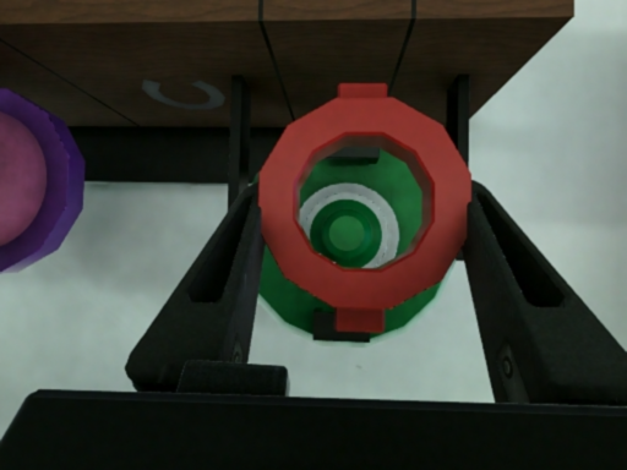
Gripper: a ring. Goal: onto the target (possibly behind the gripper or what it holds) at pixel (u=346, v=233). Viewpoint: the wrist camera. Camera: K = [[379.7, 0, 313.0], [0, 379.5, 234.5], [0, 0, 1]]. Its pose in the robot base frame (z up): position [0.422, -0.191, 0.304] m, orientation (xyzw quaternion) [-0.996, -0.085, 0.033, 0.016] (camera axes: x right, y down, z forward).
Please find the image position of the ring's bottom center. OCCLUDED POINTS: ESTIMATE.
(360, 207)
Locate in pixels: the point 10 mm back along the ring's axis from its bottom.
(362, 203)
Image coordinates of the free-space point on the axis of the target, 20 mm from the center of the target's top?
(348, 230)
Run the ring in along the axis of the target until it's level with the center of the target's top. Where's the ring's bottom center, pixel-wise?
(356, 214)
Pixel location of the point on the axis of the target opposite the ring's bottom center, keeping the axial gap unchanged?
(348, 229)
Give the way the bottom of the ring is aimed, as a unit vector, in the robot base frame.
[0.00, -0.01, -1.00]
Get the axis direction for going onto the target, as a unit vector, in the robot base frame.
[0.00, 0.00, -1.00]
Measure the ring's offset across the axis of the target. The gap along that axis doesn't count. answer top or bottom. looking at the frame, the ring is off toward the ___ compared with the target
top
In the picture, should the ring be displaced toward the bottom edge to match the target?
Yes
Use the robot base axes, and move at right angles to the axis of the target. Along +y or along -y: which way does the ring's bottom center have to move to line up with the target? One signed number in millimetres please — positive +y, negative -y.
-7.9
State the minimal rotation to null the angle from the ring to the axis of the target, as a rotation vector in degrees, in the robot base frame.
[1, 0, 0]
